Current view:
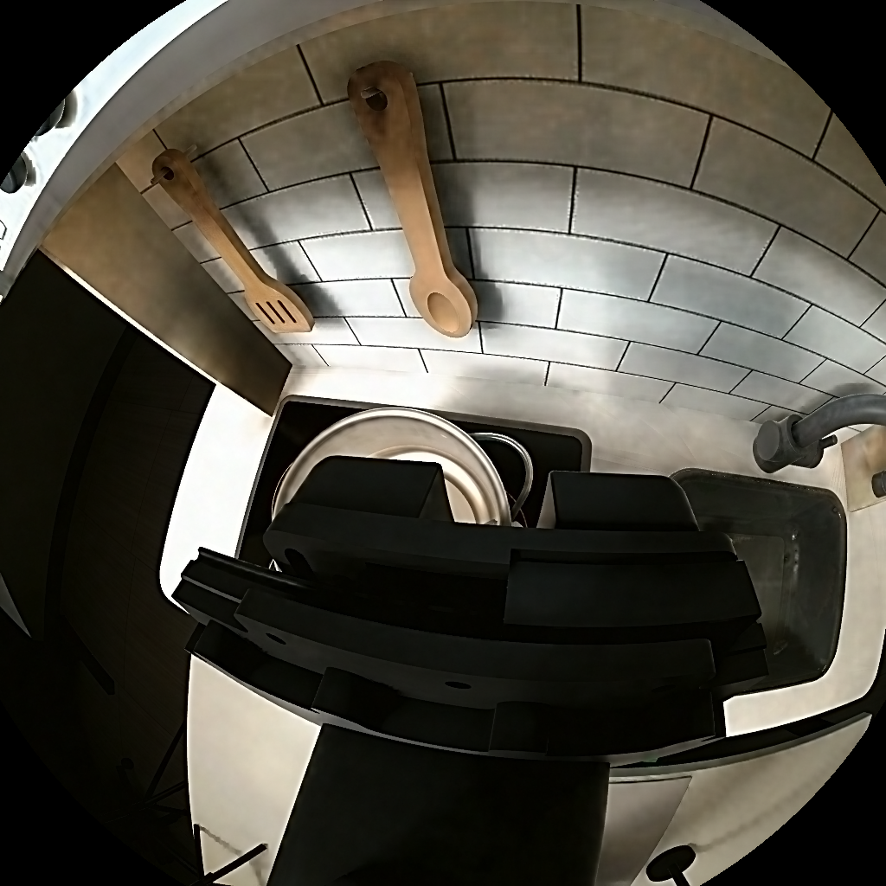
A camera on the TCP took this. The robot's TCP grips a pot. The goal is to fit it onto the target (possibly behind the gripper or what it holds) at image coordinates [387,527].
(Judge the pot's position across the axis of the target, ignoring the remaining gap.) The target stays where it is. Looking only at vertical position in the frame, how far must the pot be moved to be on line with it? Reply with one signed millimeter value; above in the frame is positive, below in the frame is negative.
+1.6 mm
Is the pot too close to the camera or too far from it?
Too close
